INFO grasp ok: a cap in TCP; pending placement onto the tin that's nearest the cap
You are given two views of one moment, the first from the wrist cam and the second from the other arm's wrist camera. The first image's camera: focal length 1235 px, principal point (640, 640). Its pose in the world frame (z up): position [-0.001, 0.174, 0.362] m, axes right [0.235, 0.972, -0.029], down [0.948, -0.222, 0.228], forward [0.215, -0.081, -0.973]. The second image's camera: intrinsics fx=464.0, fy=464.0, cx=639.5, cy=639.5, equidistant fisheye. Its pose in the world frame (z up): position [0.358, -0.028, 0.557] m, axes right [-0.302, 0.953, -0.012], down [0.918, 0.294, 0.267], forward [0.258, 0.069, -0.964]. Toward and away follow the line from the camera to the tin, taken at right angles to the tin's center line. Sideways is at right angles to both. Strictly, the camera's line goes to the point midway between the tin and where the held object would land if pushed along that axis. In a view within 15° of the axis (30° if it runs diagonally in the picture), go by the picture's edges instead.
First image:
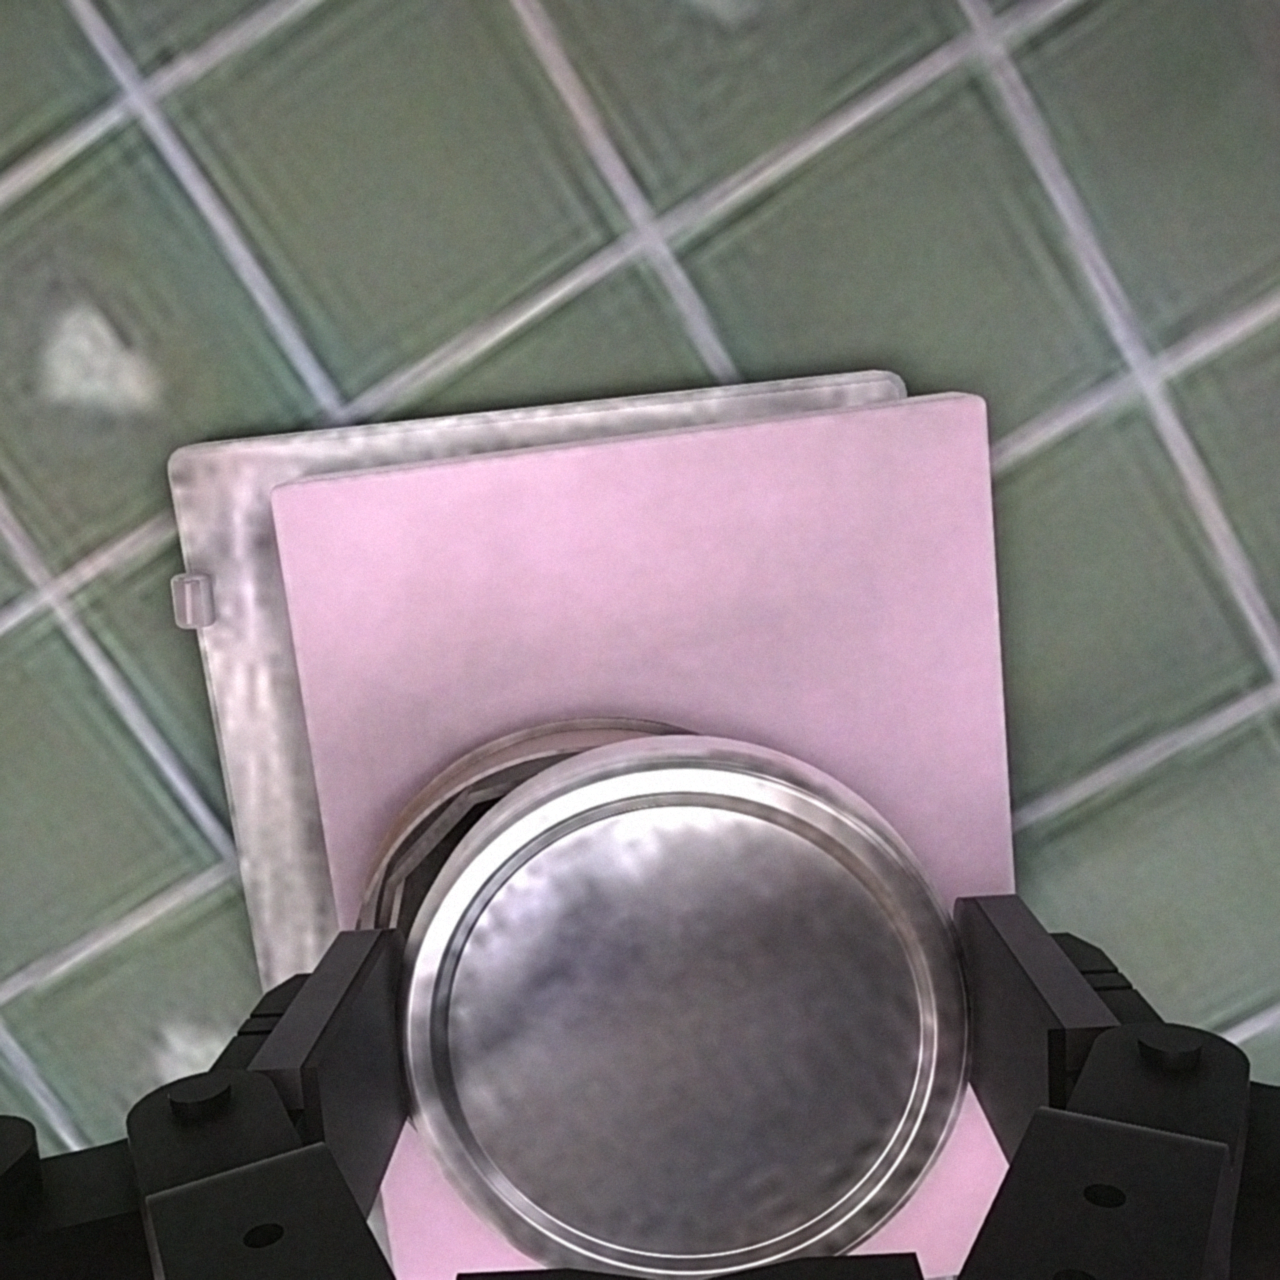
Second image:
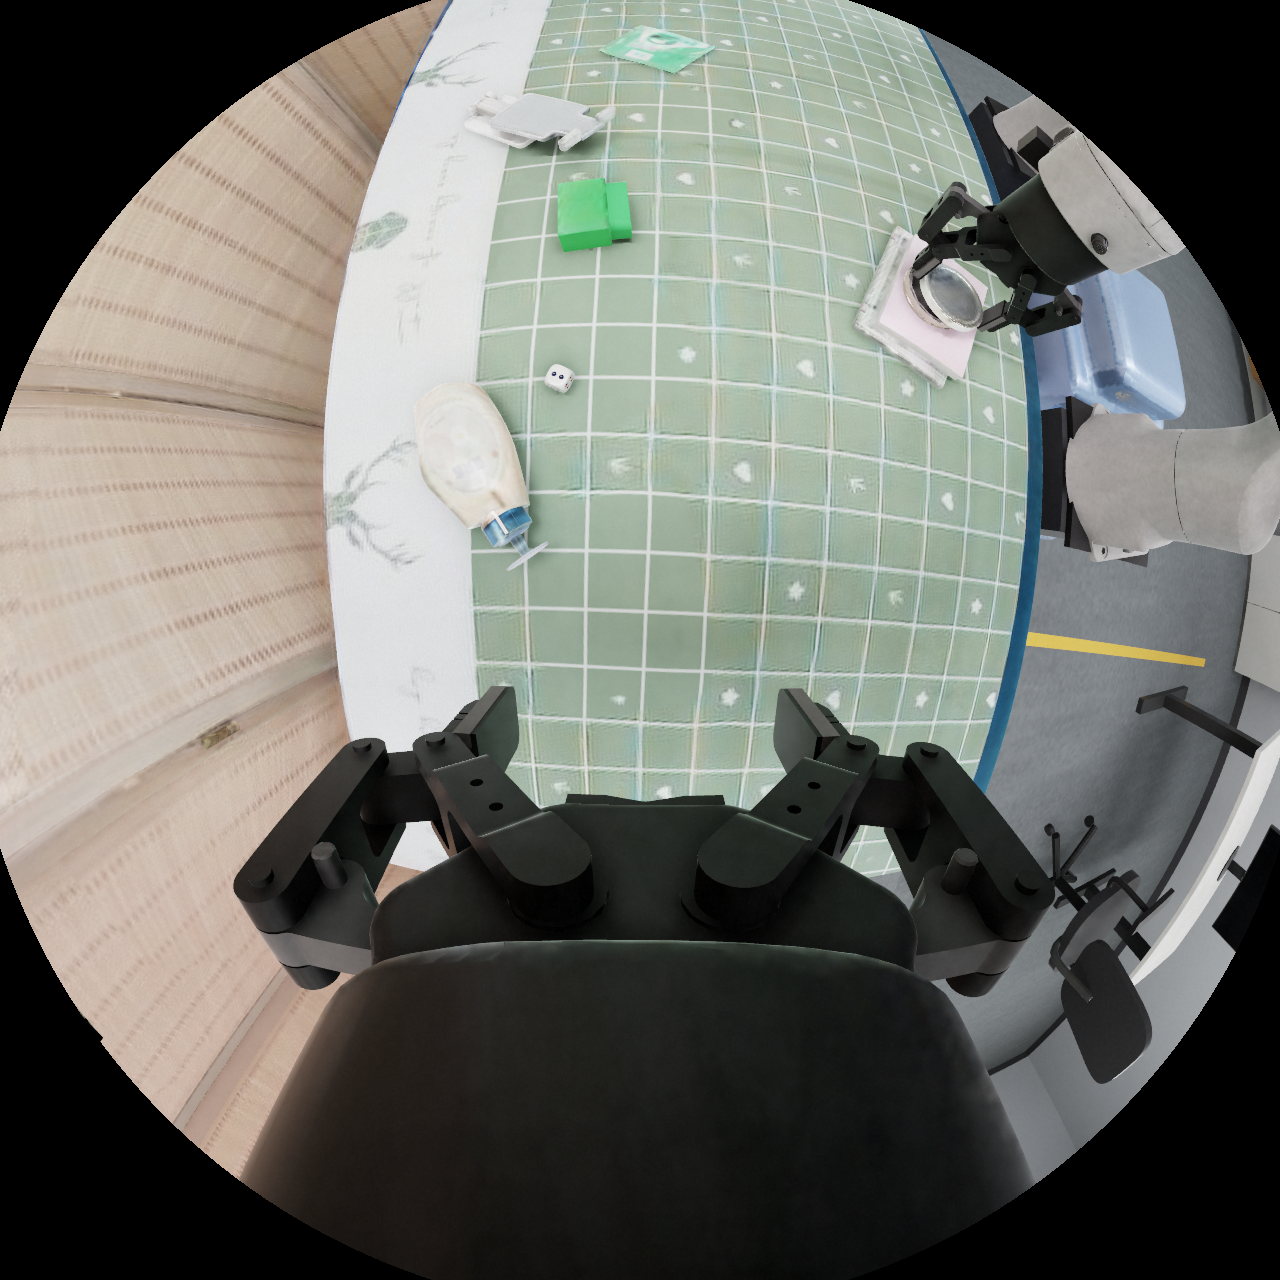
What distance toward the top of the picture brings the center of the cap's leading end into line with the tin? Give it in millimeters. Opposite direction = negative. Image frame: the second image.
9.0

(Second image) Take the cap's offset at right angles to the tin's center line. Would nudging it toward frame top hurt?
No

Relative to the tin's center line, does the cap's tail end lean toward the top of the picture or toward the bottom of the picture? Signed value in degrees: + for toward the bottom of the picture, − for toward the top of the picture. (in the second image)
-2

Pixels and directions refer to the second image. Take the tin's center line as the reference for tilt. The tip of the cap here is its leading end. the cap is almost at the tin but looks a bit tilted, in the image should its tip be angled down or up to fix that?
its tip should be angled up.

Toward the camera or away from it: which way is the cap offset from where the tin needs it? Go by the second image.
Away

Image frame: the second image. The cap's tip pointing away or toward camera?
toward

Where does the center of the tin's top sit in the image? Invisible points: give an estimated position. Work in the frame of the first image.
(604, 989)

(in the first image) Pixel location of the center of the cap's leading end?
(682, 1005)

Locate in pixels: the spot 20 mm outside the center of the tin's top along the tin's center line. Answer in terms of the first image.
(593, 1082)

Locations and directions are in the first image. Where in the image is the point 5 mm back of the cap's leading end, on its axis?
(682, 1023)

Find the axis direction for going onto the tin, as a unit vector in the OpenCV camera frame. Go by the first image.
[0.03, -0.23, 0.97]

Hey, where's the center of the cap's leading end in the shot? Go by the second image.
(949, 298)

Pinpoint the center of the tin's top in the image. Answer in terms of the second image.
(939, 293)

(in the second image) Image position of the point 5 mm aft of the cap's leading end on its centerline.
(953, 296)

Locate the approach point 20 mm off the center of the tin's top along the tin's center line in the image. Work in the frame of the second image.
(951, 285)

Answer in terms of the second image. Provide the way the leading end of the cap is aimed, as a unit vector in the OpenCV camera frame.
[-0.04, -0.18, 0.98]

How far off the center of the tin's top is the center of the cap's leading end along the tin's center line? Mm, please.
4.3 mm

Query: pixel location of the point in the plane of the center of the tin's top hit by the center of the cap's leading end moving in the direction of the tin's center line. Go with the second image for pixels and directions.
(947, 300)

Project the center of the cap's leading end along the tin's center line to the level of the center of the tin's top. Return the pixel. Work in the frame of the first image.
(682, 987)

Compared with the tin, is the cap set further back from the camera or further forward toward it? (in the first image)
Further forward

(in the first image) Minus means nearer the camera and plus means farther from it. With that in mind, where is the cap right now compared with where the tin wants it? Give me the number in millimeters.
-1.0 mm

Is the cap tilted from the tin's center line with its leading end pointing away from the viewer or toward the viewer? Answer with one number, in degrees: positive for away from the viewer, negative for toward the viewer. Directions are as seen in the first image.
6

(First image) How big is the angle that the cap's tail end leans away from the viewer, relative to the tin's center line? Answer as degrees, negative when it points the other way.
-6
